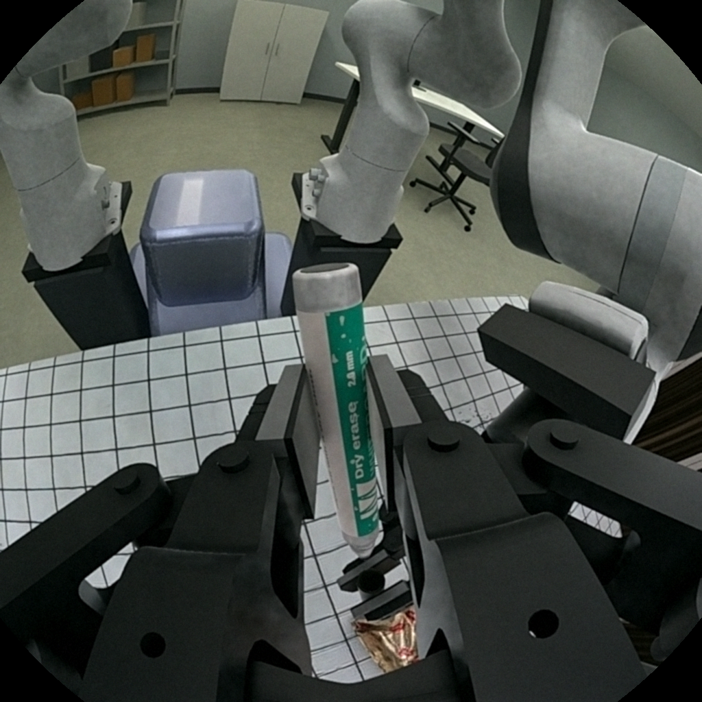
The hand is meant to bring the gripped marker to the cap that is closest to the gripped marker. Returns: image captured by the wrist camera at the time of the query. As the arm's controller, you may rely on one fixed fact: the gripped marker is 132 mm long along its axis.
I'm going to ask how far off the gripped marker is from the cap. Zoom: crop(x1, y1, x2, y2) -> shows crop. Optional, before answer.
crop(300, 510, 400, 610)
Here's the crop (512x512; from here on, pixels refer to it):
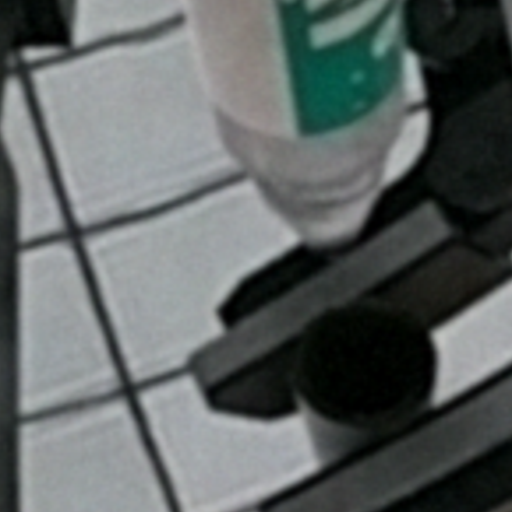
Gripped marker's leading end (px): [332, 252]
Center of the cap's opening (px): [363, 360]
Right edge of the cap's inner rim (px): [425, 354]
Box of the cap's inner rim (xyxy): [302, 309, 425, 413]
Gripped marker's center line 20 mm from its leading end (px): [317, 156]
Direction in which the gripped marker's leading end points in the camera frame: [0.10, 0.90, 0.41]
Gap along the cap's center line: 26.7 mm
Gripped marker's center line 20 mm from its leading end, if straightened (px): [322, 162]
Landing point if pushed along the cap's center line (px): [342, 344]
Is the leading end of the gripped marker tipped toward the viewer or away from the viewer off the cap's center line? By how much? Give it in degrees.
2° toward
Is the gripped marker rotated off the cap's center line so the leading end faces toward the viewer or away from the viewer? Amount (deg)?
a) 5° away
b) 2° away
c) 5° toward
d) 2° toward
d
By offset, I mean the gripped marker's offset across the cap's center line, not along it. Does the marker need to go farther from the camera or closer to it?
Closer to the camera, by 2.3 mm.
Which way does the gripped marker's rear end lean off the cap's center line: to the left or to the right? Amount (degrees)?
1° left
